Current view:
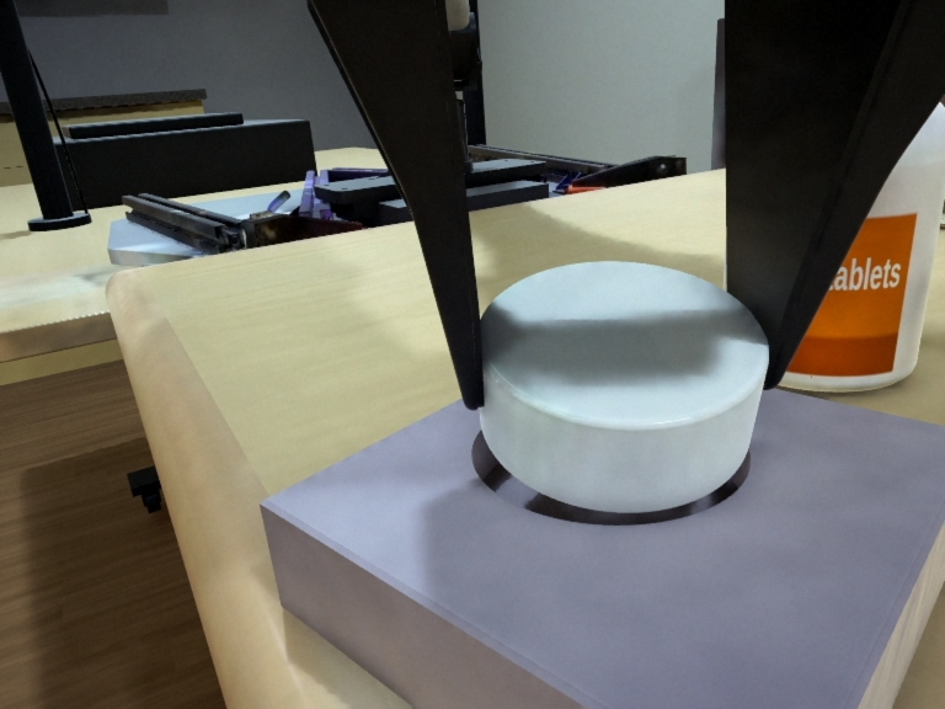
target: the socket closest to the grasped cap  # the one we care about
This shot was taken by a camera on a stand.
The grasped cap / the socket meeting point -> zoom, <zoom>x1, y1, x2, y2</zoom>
<zoom>250, 129, 830, 709</zoom>
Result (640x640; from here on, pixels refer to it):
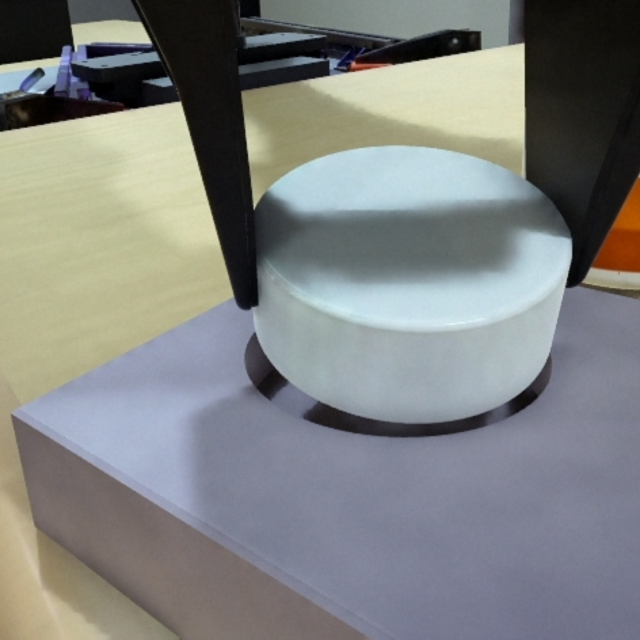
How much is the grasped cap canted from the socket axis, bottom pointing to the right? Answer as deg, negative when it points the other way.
-4
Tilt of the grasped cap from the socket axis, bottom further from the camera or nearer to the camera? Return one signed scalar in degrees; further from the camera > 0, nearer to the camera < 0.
15
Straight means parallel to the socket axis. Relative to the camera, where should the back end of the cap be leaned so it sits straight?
Away from the camera
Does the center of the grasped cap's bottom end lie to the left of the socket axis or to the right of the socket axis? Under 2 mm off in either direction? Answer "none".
none
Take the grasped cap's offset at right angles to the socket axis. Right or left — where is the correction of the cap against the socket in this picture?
Left
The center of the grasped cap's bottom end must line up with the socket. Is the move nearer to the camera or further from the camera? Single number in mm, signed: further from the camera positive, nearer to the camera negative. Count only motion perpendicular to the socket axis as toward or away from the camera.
0.2
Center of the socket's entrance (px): [392, 349]
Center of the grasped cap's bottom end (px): [398, 312]
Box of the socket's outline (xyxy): [244, 287, 551, 437]
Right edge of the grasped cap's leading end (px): [549, 321]
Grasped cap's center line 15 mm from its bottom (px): [404, 232]
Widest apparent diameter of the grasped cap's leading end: 299 px
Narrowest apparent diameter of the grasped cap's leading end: 194 px
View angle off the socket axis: 61°
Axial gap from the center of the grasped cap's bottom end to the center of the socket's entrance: 6.5 mm
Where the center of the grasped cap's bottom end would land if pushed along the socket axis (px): [398, 349]
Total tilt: 15°
